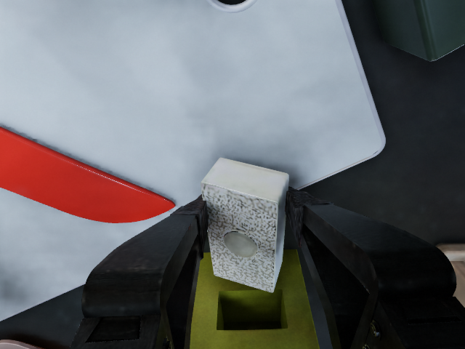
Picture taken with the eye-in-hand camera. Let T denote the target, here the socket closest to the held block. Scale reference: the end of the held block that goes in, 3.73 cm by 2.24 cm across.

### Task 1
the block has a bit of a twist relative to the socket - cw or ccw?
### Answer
cw
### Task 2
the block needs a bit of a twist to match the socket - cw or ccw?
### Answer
ccw
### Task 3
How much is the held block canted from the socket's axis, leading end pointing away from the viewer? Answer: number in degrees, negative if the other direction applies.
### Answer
2
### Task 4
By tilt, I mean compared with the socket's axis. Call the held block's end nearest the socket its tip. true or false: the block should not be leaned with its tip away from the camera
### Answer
true
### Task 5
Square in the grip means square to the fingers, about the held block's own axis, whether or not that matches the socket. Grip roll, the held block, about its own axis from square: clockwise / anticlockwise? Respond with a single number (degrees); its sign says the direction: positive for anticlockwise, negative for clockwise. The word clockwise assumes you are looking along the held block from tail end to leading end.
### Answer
-23
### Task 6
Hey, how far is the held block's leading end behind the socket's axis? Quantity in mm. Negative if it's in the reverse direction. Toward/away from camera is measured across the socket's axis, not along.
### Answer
20
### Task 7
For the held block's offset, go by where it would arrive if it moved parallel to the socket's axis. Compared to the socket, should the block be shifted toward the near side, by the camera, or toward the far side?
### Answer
Toward the near side, 20 mm.
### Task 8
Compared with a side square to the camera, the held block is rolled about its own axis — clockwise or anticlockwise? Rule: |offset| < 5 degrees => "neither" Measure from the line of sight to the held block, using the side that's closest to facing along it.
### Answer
clockwise
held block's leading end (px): (248,268)
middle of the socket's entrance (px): (251,308)
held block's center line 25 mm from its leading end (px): (246,241)
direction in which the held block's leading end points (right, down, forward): [0.07, 0.81, 0.58]
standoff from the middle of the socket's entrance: 10 mm
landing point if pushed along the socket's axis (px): (249,279)
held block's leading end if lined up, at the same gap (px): (250,298)
